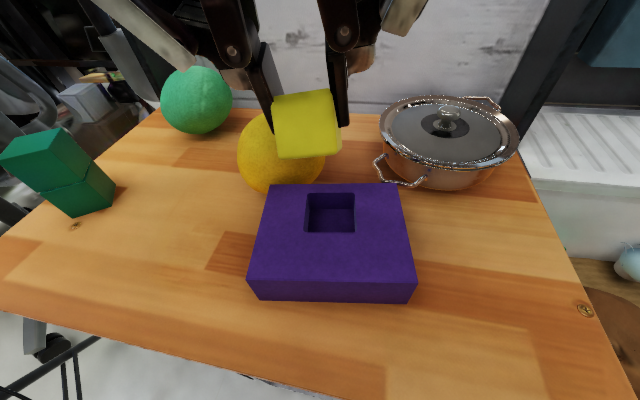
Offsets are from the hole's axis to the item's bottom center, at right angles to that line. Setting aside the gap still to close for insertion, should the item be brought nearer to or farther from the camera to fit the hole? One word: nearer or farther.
nearer

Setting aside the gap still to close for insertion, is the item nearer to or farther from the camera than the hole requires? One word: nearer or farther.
farther

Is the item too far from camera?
Yes

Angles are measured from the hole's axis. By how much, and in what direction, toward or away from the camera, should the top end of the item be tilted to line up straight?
33° toward the camera

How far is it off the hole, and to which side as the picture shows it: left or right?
7.0 mm to the left
